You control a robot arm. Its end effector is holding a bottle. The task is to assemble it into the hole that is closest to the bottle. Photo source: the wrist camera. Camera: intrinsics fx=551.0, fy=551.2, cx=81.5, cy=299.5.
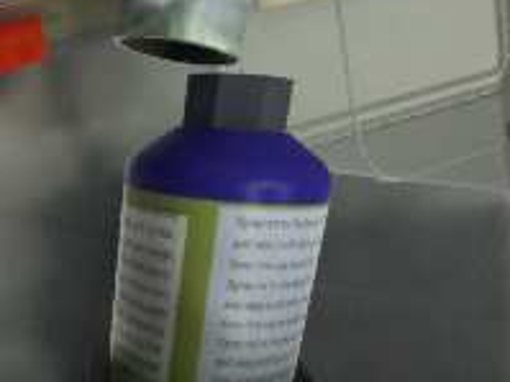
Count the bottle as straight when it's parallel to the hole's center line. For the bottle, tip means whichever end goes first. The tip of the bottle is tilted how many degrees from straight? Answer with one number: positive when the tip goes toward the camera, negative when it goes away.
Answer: +3°
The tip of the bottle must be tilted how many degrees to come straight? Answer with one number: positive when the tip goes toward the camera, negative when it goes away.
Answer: -3°
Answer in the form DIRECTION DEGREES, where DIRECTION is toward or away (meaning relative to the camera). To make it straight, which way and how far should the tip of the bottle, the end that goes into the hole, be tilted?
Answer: away 3
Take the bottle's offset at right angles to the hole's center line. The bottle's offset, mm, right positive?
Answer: 16.6 mm
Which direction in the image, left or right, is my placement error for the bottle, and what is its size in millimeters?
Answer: Right, 16.6 mm
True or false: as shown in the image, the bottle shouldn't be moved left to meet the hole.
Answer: False
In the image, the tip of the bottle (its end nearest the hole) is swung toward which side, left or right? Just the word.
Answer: left
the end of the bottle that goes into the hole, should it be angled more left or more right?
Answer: right
